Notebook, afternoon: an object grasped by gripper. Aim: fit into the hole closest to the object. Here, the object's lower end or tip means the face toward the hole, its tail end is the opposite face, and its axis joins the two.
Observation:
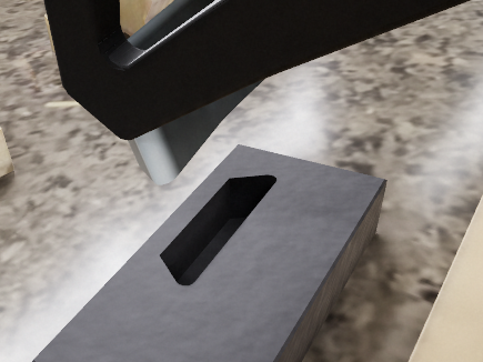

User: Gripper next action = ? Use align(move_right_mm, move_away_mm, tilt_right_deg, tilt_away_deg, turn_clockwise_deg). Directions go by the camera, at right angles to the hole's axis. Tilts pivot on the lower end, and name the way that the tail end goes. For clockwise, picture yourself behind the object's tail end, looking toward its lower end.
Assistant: align(1.1, 8.7, 16, -7, 0)

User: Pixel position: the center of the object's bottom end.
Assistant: (208, 118)

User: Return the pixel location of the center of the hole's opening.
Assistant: (217, 220)

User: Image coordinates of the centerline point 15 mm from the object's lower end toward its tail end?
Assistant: (182, 46)

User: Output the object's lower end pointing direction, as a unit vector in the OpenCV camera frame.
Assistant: [0.38, 0.75, 0.53]

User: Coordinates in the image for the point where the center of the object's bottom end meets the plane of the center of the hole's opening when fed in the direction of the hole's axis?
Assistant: (213, 243)
